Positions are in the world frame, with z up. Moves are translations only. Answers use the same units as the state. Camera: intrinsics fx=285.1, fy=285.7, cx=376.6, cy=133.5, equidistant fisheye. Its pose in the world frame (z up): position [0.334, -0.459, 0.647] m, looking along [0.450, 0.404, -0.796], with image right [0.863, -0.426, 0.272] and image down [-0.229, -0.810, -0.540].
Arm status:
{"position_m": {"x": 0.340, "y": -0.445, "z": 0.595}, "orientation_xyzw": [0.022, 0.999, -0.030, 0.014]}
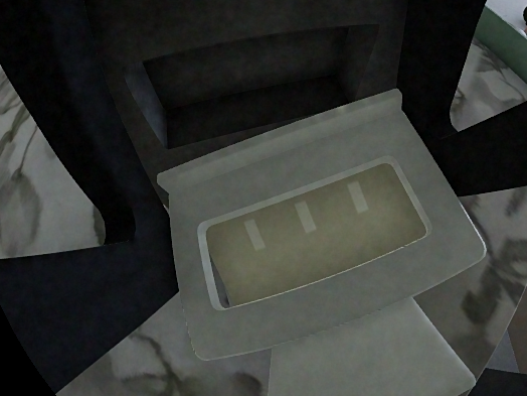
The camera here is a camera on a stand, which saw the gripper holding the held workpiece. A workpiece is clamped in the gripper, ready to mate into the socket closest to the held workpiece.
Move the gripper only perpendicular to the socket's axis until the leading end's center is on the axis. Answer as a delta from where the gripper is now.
{"x": -0.002, "y": 0.000, "z": 0.006}
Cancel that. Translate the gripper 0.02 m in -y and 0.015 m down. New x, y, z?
{"x": 0.340, "y": -0.465, "z": 0.580}
